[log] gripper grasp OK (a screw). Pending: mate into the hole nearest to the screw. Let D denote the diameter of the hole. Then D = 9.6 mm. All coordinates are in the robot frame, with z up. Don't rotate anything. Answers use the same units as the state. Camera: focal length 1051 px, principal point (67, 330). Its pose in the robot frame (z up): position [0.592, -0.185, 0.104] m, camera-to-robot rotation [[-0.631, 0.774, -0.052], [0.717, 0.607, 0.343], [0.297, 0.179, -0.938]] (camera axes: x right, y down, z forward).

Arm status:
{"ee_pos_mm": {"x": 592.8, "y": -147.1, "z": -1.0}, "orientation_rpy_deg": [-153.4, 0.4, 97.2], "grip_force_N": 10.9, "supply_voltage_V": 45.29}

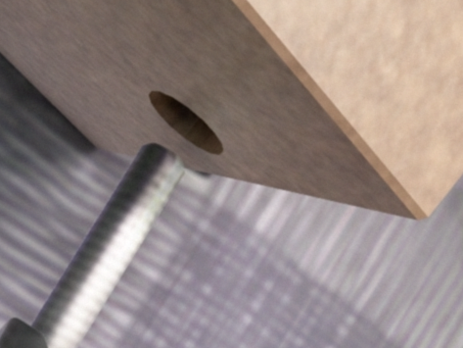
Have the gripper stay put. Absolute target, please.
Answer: {"x": 592.8, "y": -147.1, "z": -1.0}
